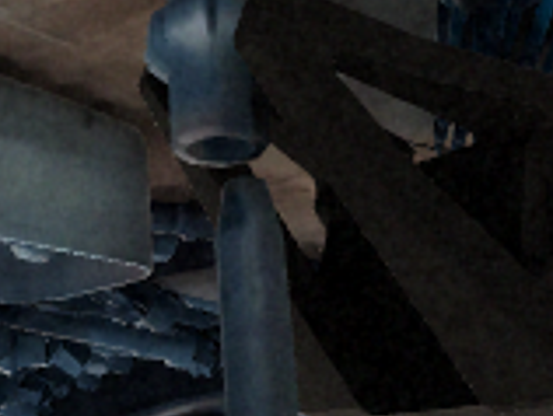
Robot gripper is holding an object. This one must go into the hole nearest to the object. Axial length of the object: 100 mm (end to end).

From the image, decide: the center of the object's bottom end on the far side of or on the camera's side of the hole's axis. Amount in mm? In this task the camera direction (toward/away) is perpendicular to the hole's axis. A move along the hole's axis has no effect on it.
far side, 2.5 mm
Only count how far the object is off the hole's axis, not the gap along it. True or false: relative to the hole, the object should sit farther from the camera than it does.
False
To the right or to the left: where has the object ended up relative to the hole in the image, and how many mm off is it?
To the right, 3.4 mm
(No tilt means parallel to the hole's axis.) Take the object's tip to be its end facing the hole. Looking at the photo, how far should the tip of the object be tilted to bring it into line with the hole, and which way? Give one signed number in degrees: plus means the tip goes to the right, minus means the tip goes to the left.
2°
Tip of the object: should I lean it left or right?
Right.
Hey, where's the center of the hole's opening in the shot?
(220,149)
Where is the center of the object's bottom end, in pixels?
(244,184)
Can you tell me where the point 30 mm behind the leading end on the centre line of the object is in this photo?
(260,378)
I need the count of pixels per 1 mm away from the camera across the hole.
2.4
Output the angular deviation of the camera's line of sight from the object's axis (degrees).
70°
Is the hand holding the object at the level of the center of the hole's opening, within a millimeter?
no
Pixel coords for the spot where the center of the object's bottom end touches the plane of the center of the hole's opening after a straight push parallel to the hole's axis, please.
(243,154)
